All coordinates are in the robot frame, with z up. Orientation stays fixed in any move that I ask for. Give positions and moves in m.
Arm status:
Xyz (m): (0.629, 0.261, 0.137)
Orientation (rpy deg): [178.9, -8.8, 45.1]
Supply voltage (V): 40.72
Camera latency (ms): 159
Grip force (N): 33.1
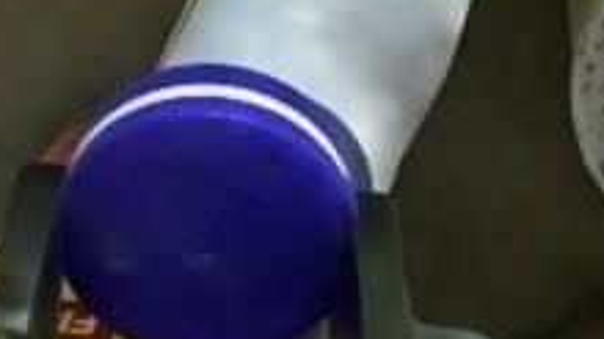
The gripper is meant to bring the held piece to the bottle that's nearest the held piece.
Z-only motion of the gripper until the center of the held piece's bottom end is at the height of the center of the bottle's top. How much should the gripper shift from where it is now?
(0.000, 0.000, -0.004)
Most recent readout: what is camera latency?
159 ms
